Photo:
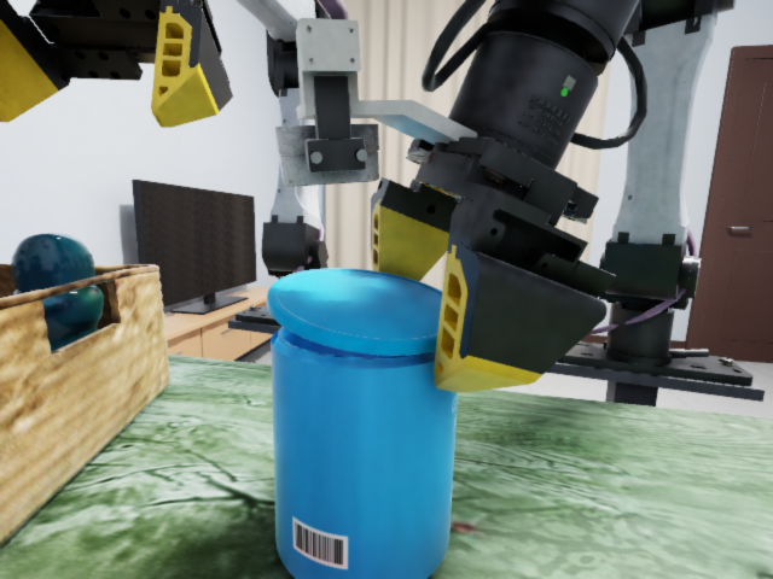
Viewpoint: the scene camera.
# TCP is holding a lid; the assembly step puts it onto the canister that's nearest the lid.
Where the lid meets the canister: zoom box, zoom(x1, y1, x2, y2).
zoom(220, 120, 580, 480)
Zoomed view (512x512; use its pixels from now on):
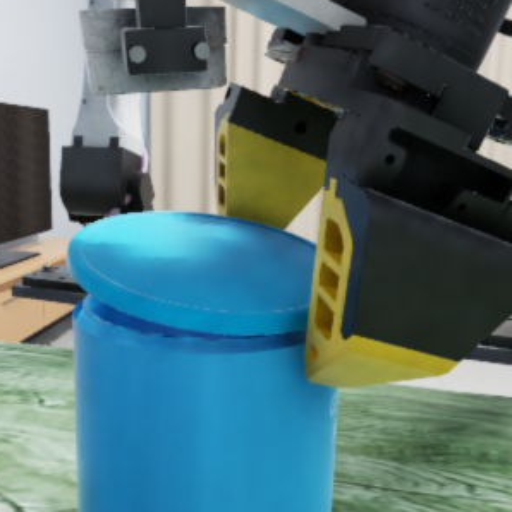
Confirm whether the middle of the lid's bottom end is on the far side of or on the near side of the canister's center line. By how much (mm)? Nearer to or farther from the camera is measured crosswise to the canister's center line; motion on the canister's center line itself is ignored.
Can't tell exactly from this view: probably between 3 mm to the near side and 8 mm to the far side. I'd look again from closer, or from another side.
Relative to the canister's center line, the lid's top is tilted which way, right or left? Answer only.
right
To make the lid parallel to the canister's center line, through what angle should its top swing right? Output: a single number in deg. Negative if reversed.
-6.5
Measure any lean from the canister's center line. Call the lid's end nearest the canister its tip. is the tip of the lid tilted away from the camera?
yes
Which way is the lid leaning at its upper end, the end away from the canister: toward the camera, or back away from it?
Toward the camera
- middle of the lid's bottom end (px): (211, 266)
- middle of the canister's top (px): (209, 297)
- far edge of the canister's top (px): (210, 270)
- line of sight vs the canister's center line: 74.6 degrees
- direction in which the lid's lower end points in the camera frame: [-0.14, 0.94, 0.32]
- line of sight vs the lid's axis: 68.4 degrees
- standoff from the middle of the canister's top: 12 mm
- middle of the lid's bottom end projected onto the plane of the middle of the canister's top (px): (210, 297)
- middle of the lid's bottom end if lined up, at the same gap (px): (210, 266)
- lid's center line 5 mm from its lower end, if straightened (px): (211, 253)
